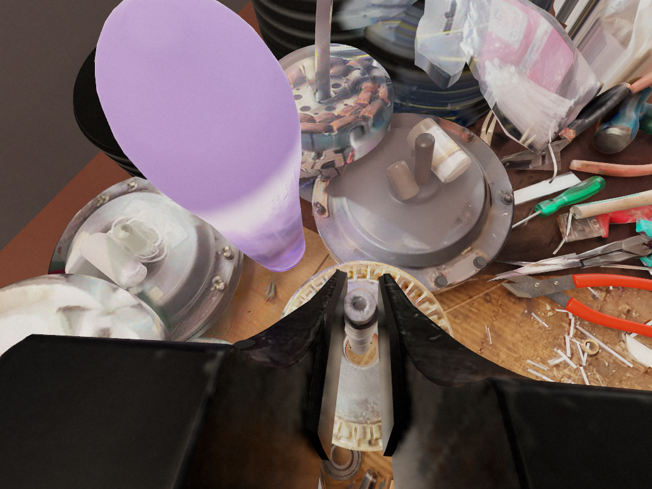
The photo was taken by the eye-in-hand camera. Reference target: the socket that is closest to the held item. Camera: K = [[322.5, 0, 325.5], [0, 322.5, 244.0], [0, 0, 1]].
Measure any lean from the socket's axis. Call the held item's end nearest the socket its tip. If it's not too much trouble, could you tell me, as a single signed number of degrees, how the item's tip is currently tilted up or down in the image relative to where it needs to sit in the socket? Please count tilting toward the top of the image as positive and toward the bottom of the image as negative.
-5°
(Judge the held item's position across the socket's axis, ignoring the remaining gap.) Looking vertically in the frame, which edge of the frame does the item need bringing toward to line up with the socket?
The bottom edge
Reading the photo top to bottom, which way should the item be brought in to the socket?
Toward the bottom
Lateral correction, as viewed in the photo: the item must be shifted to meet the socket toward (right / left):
Right
